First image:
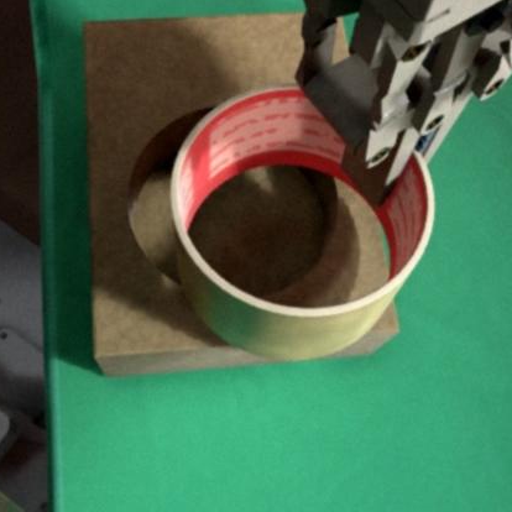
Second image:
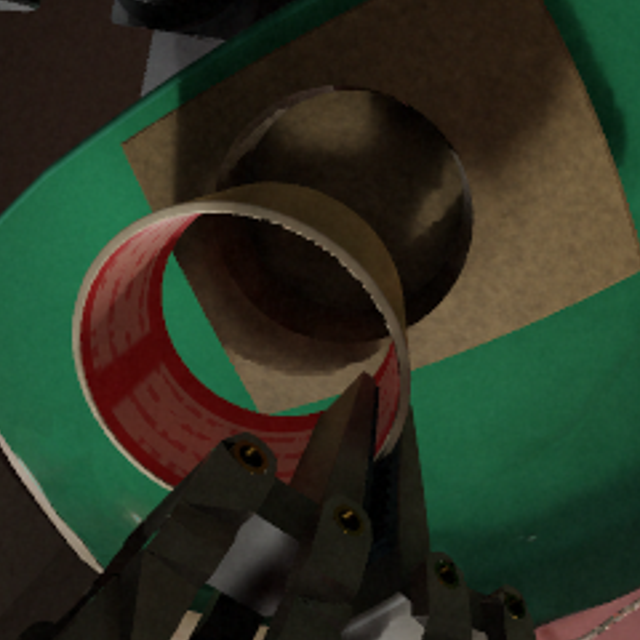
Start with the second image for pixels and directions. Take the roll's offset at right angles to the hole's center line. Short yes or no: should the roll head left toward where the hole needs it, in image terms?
No
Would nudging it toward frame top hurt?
No
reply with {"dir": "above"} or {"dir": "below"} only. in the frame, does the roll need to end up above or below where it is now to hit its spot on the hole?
{"dir": "above"}
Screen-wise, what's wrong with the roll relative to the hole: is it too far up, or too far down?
It's too far down on the screen.
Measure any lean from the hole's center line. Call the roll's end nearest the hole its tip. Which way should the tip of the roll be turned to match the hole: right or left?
Right
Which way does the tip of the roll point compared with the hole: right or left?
Left
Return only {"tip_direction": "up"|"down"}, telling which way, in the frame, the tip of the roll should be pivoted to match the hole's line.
{"tip_direction": "up"}
